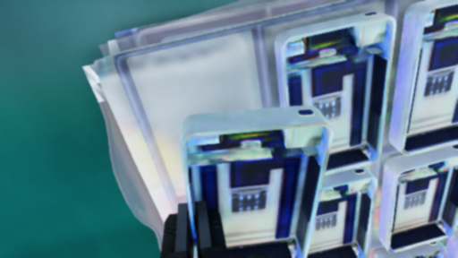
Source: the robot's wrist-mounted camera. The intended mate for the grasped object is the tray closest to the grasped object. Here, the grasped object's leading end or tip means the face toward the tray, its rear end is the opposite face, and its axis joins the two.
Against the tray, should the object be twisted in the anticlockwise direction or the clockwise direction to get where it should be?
anticlockwise

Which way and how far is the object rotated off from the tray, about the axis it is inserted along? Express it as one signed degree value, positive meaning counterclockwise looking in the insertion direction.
-9°

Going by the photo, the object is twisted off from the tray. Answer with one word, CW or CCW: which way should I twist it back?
CCW

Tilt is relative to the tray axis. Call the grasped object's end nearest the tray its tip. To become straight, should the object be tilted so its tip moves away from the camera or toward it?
It should be tilted so its tip moves away from the camera.

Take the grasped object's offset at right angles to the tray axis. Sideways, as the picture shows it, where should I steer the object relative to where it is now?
Further left

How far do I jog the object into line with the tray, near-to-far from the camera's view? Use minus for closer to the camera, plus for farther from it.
-17 mm

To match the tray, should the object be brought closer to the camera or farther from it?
Closer

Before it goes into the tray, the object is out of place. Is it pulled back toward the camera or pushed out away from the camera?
Pushed out
